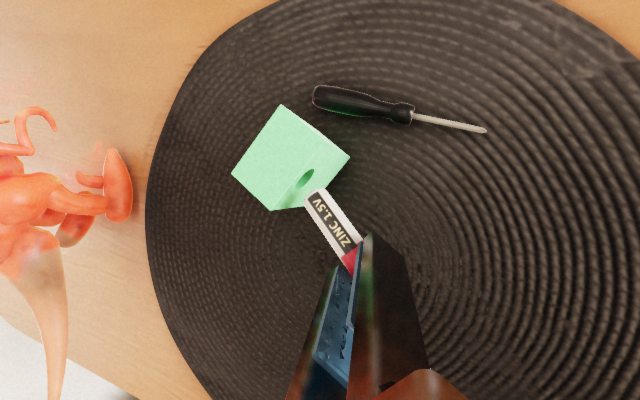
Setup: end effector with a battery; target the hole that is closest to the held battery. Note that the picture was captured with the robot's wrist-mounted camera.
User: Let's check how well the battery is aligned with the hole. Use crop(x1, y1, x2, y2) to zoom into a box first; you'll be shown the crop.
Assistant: crop(280, 140, 400, 260)
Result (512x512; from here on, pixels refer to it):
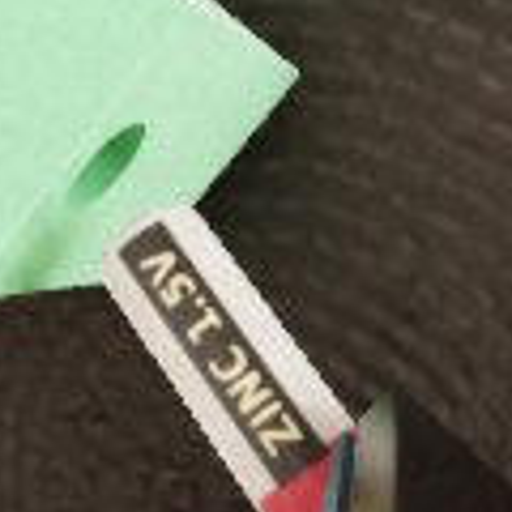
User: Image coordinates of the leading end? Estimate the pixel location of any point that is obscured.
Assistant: (145, 239)
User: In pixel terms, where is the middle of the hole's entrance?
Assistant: (105, 168)
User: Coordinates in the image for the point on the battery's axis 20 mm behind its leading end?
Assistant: (235, 365)
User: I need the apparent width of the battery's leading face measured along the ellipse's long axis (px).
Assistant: 115
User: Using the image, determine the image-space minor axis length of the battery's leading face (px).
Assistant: 53
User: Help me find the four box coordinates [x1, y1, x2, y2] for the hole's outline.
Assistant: [63, 122, 145, 213]
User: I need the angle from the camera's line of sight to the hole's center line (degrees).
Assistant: 73
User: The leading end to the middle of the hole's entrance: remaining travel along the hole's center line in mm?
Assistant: 10.2 mm
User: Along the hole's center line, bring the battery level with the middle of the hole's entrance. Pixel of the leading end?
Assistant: (85, 185)
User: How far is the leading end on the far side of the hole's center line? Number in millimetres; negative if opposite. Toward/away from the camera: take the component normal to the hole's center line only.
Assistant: -1.4
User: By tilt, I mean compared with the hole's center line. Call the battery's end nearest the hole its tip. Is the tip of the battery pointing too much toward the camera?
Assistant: No
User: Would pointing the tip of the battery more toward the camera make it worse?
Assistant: No
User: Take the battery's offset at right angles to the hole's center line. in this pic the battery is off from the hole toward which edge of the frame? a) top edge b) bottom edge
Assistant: b
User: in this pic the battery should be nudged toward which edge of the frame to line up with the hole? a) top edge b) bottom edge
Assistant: a
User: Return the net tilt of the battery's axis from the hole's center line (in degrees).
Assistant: 19
